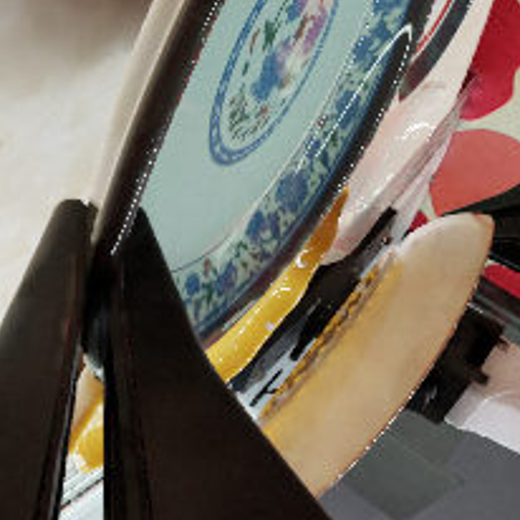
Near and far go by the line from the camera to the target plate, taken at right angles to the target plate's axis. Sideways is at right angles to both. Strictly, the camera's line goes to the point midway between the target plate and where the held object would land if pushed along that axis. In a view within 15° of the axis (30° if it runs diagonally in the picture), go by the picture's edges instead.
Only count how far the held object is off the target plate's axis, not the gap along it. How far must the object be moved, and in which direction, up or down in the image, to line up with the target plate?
28 mm down
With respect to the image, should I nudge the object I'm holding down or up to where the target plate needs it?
down
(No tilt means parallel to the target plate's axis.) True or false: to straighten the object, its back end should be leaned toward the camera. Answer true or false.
true
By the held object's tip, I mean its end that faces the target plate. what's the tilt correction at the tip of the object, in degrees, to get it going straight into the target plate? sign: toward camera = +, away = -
-9°
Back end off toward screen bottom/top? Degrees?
Toward screen top, 2°
